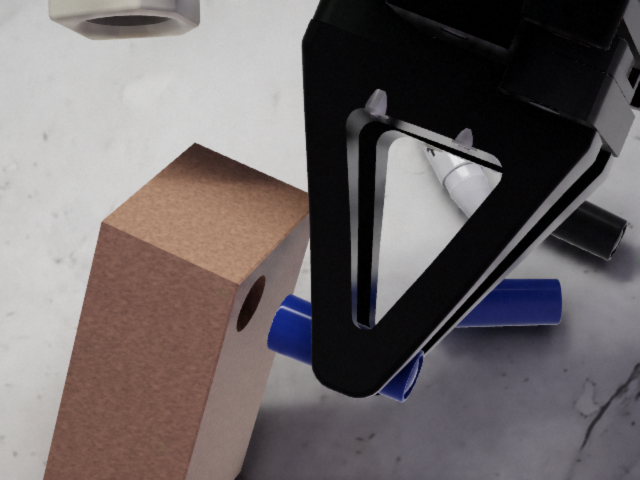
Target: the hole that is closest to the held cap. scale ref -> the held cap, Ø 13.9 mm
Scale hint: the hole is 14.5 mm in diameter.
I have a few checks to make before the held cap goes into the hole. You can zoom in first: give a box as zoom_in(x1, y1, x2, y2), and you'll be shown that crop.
zoom_in(190, 200, 470, 480)
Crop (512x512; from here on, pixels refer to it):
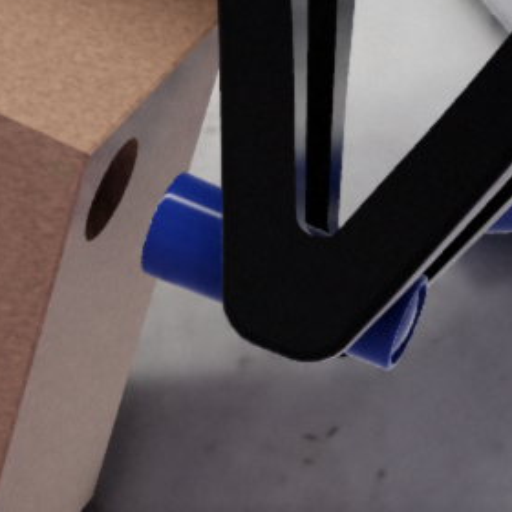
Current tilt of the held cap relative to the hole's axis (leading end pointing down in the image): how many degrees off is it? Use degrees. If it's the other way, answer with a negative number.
2
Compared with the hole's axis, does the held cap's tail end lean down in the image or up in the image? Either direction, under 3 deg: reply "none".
none
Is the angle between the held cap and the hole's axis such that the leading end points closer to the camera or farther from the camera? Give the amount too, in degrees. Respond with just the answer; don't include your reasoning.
2 deg farther
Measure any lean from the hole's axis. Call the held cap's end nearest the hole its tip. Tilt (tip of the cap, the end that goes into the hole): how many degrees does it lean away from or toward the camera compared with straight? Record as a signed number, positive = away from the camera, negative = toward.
2°
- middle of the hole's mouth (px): [111, 189]
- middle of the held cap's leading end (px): [164, 222]
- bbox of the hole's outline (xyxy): [85, 137, 138, 241]
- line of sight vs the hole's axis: 77 deg
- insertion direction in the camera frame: [-0.89, -0.40, 0.21]
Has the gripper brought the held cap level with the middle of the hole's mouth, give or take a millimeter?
no
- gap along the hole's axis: 8.5 mm
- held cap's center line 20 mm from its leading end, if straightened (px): [305, 287]
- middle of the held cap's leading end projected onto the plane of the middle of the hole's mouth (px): [105, 195]
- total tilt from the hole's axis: 3 deg
